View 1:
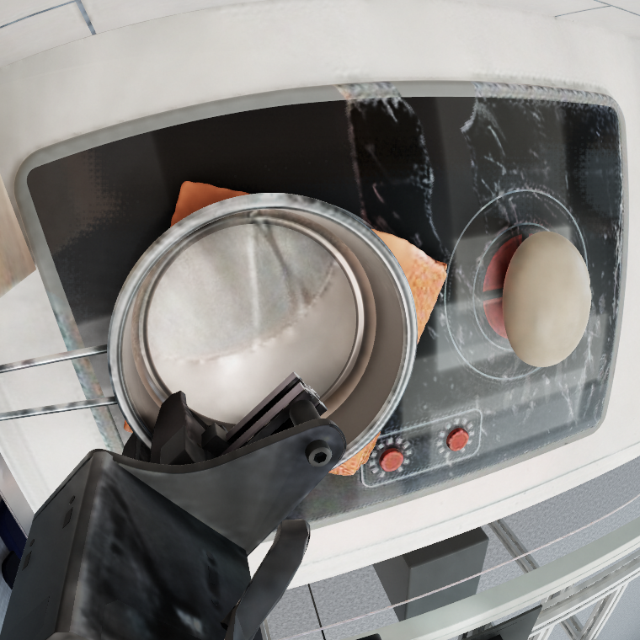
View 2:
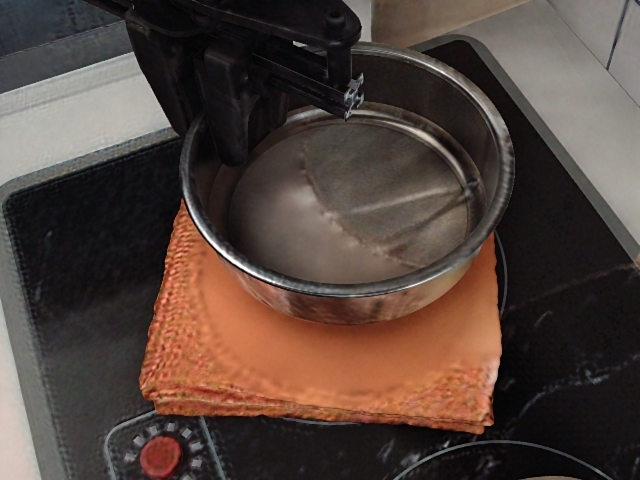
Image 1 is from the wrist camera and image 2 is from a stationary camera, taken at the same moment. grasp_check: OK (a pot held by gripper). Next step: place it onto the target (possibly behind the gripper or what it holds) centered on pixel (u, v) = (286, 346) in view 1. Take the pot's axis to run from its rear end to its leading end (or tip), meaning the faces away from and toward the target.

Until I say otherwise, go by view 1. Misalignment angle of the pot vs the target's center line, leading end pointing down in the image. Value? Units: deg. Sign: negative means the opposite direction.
+1

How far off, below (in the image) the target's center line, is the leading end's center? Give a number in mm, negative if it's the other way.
-7.6
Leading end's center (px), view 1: x=255, y=330
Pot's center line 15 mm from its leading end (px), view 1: x=263, y=344
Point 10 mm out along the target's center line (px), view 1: x=293, y=356
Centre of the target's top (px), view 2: x=331, y=252
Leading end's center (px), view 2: x=347, y=212
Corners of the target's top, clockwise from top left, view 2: x=198, y=120, x=498, y=133, x=502, y=423, x=130, y=395
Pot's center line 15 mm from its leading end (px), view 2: x=346, y=183
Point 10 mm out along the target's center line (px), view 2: x=329, y=234
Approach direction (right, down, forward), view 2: [0.05, 0.57, 0.82]
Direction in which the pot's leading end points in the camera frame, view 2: [0.04, 0.58, 0.81]
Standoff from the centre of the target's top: 2.4 mm
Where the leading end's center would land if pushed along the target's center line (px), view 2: x=347, y=217
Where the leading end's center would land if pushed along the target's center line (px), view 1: x=254, y=328
